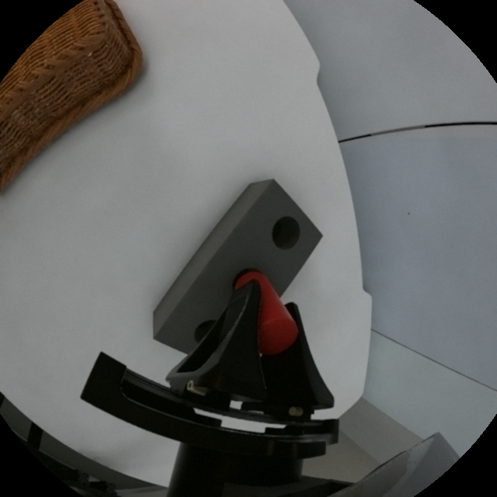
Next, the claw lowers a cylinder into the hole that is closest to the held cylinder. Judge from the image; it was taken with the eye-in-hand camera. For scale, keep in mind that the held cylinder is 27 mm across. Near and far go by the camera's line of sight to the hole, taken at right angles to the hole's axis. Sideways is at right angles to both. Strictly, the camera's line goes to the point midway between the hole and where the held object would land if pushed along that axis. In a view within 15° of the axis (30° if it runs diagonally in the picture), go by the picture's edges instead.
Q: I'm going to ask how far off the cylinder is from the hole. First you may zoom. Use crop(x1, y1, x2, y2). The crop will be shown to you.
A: crop(200, 220, 350, 370)
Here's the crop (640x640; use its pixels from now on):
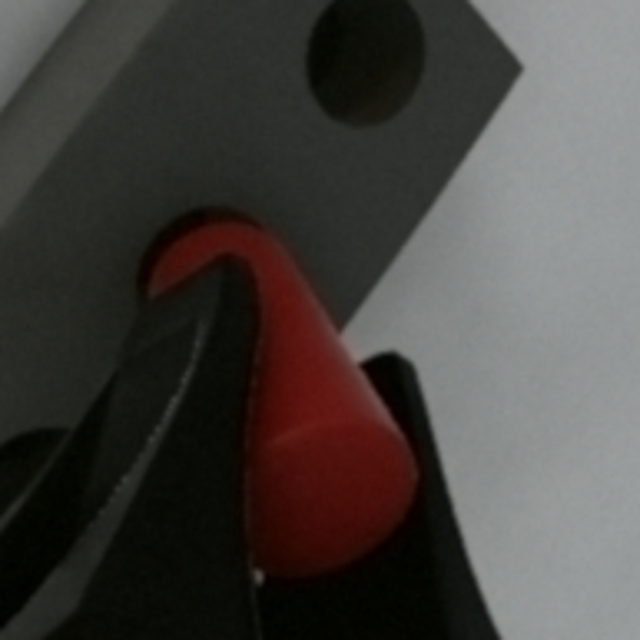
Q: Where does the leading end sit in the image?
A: (221, 288)
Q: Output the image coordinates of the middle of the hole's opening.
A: (206, 277)
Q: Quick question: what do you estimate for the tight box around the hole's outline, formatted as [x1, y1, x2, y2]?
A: [136, 205, 273, 345]
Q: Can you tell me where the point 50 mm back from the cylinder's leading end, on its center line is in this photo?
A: (298, 460)
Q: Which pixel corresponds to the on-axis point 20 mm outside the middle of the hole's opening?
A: (254, 319)
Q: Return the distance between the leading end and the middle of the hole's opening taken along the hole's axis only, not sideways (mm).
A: 5.5 mm
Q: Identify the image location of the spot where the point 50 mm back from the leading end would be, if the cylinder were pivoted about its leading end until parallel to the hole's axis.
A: (374, 418)
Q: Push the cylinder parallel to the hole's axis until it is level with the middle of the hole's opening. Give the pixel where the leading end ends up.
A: (209, 278)
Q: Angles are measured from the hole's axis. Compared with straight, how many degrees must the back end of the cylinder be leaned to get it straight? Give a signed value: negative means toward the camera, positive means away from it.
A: +5°
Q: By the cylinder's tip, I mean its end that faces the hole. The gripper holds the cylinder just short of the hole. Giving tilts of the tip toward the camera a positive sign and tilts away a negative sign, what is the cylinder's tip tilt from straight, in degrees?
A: -5°
